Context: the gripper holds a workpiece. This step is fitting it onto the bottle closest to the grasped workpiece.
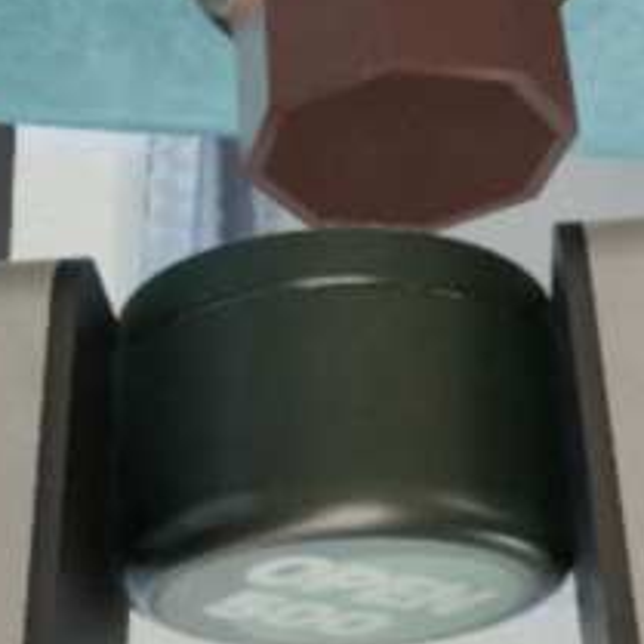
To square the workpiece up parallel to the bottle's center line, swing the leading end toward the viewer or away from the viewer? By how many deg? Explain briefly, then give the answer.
If it were straight, the workpiece would be seen about 64° from end-on
It's seen about 66° from end-on
Its back end leans 66 - 64 = 2° away from the viewer, so its leading end points toward the viewer
Final answer: 2 degrees away
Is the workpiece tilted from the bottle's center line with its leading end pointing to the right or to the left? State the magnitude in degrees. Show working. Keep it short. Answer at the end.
Leading end at (335, 323)
10 mm back along its center line: (340, 463)
If it were straight, that would be at (344, 461)
The difference has a component of 3.8 px to the left
At about 15.26 px/mm, that's 3.8 / 15.26 = 0.2 mm
Its back end leans asin(0.2 / 10) = 1° that way, so its leading end points to the right
Final answer: 1 degree right
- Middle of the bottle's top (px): (408, 154)
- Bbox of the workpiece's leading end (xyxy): [116, 223, 549, 405]
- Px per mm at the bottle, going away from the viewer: 7.2
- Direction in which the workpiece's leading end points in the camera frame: [-0.05, -0.85, 0.52]
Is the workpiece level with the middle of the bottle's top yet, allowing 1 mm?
No
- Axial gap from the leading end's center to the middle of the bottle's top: 13.0 mm
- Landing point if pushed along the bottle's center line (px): (324, 162)
